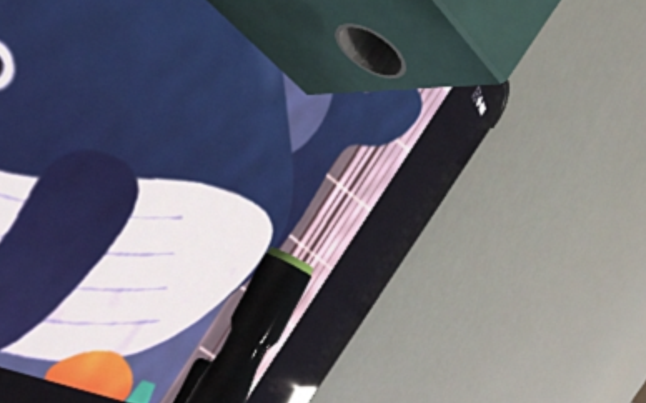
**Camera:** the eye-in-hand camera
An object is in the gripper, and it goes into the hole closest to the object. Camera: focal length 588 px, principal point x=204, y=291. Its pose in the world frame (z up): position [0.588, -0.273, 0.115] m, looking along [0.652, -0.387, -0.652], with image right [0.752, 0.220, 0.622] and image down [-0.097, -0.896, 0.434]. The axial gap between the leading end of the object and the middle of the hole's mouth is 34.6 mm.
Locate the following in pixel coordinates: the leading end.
x=292, y=257
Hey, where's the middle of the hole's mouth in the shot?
x=369, y=52
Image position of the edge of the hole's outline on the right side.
x=400, y=71
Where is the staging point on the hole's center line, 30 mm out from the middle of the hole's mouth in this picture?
x=268, y=204
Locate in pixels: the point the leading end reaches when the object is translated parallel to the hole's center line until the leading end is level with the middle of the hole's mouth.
x=402, y=92
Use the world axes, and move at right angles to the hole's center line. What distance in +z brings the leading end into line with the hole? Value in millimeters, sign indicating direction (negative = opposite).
-3
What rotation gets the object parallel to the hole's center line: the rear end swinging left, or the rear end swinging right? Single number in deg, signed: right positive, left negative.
-6
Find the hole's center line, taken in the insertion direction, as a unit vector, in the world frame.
[0.48, 0.88, 0.00]
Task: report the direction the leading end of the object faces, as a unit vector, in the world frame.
[0.41, 0.91, -0.08]
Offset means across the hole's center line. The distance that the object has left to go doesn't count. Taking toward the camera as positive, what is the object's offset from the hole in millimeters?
-6 mm
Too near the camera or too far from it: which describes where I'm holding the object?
Too far from it.
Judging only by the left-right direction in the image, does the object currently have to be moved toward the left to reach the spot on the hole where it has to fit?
Yes
